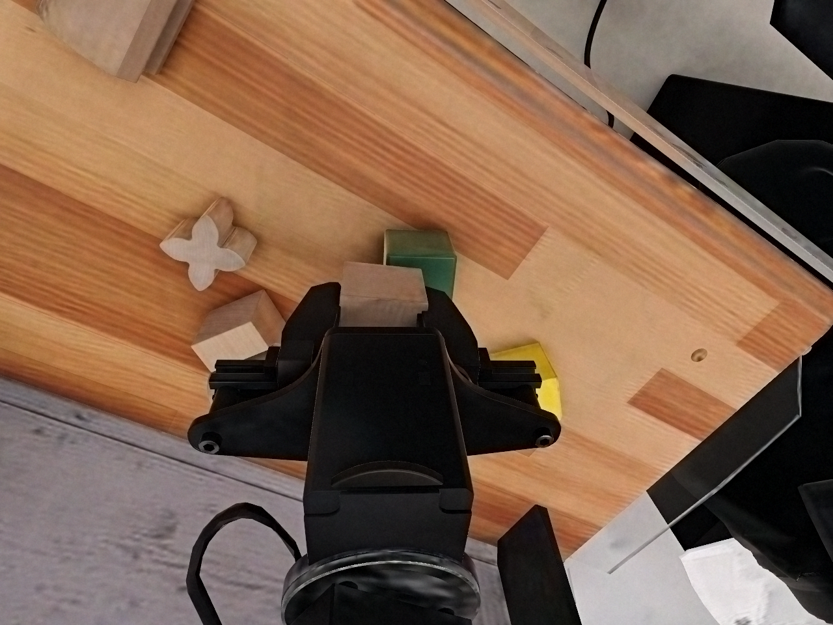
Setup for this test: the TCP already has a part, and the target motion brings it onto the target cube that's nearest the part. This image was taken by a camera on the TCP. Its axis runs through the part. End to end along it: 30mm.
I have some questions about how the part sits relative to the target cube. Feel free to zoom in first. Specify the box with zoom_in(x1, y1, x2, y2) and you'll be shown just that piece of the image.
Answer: zoom_in(250, 150, 530, 430)
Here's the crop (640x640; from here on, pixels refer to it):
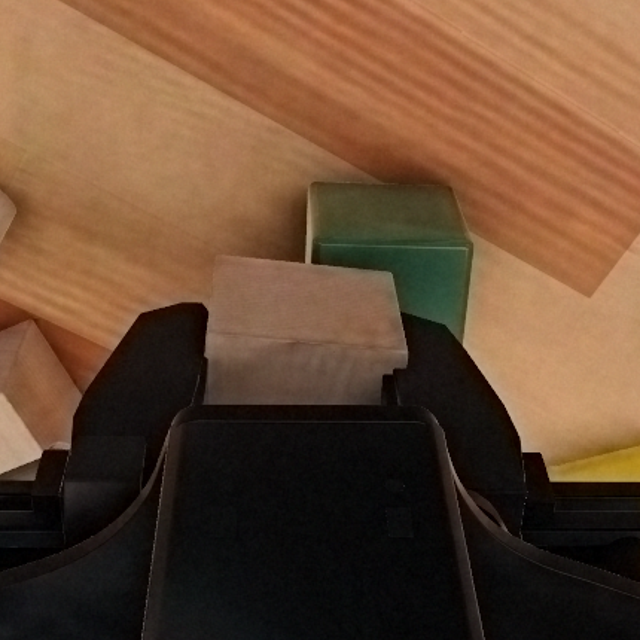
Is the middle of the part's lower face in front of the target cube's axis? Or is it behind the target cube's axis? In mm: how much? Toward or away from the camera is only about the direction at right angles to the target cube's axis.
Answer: 1.4 mm in front
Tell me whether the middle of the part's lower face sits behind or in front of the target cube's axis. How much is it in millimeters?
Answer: 1.4 mm in front
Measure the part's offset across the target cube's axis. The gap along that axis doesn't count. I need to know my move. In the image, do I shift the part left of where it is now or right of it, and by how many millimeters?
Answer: Right of it, 16.8 mm
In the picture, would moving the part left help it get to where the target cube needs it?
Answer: No
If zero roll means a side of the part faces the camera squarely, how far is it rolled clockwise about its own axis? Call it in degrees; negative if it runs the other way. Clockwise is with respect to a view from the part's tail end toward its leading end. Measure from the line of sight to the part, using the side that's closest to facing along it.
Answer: 8
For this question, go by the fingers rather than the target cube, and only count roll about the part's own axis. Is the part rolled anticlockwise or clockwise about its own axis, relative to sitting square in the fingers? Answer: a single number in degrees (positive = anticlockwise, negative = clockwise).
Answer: -5
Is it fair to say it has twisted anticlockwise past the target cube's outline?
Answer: No
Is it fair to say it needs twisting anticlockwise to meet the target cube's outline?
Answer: Yes
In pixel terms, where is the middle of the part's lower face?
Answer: (295, 337)
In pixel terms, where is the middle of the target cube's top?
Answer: (389, 314)
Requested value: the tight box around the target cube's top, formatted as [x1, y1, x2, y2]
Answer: [306, 237, 476, 385]
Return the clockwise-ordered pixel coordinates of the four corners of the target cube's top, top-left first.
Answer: (312, 237), (476, 242), (459, 385), (306, 382)
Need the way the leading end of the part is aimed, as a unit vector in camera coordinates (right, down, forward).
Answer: [-0.08, -0.48, 0.87]
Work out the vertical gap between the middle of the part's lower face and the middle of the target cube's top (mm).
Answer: 7.4
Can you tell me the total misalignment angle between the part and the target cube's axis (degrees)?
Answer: 1
